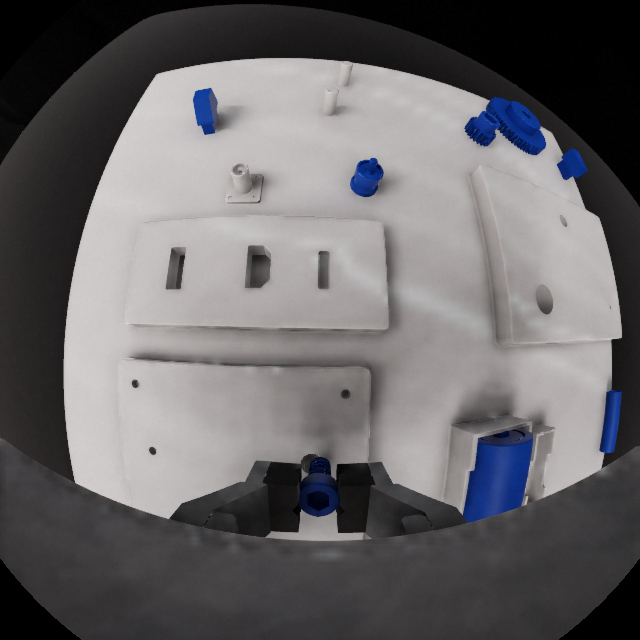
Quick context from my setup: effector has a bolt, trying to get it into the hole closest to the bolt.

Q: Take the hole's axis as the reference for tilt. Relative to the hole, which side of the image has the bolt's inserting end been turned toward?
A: Right
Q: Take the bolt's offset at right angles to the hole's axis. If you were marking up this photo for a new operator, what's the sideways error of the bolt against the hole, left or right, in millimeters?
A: Right, 3.1 mm
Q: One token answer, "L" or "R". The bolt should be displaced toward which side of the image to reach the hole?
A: L
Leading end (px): [320, 465]
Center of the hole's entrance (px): [312, 464]
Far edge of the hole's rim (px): [314, 473]
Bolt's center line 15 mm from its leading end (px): [319, 482]
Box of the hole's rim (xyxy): [300, 454, 322, 473]
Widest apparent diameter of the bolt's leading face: 21 px
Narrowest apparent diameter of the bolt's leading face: 18 px
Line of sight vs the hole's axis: 22 degrees
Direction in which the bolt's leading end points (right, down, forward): [0.02, 0.13, 0.99]
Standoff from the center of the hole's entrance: 3.6 mm
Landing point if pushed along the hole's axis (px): [319, 462]
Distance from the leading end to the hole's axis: 3.1 mm
